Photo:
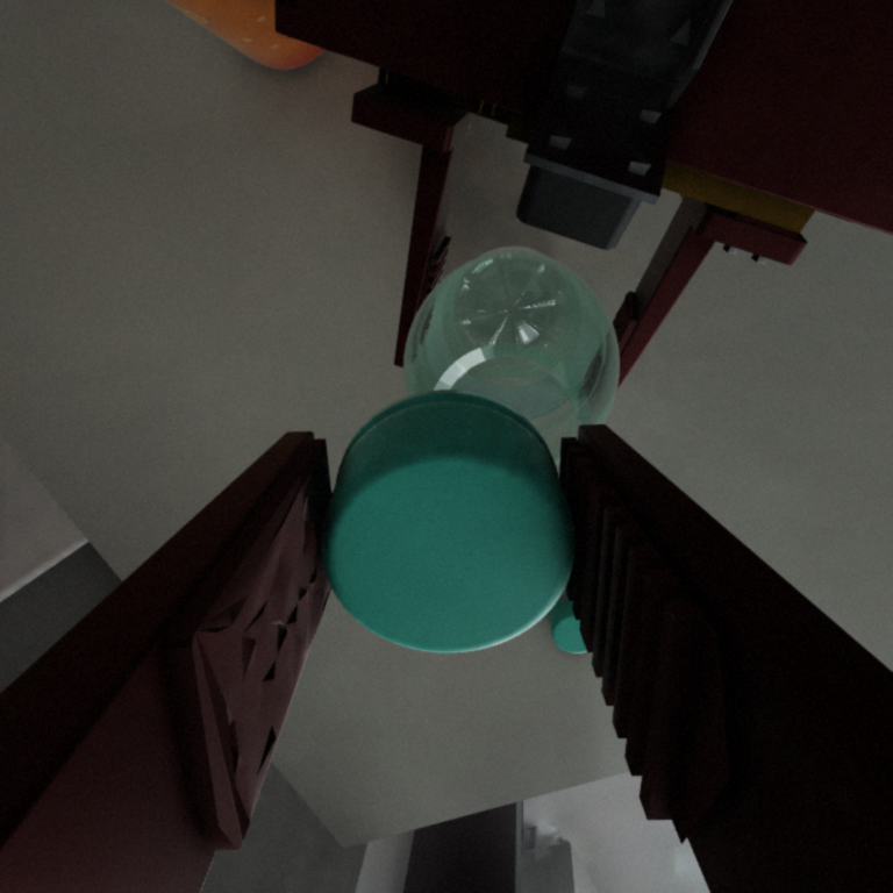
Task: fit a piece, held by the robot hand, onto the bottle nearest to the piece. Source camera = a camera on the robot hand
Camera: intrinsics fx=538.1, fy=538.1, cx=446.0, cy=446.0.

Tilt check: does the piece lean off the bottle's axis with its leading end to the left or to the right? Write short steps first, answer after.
Leading end at x=447, y=492
10 mm back along its center line: x=448, y=530
If it were straight, that would be at x=439, y=525
The difference has a component of 9.7 px to the right
At about 7.37 px/mm, that's 9.7 / 7.37 = 1.3 mm
Its back end leans asin(1.3 / 10) = 7° that way, so its leading end points to the left
=> left
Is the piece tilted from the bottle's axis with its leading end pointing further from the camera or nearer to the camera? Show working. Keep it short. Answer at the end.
If it were straight, the piece would be seen about 27° from end-on
It's seen about 30° from end-on
Its back end leans 30 - 27 = 3° further from the camera, so its leading end points nearer to the camera
=> nearer
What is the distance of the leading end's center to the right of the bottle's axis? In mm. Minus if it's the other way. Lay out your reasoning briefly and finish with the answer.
Leading end at x=447, y=492, bottle at x=507, y=425
Gap along the axis ≈ 32.2 mm
Pushed straight on, it lands at x=465, y=424
Its miss has a component of 41.4 px to the left
Scale that way ≈ 4.84 px/mm
Offset = 41.4 / 4.84 = 8.6 mm
=> -8.6
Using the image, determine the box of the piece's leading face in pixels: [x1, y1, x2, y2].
[338, 390, 556, 579]
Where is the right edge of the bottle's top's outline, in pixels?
x=589, y=437
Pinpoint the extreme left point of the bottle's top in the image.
x=426, y=413
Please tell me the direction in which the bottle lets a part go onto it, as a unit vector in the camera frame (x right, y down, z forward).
[0.12, -0.36, 0.93]
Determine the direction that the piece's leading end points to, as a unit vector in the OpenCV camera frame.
[-0.01, -0.43, 0.90]
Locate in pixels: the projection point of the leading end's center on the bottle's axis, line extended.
x=504, y=494
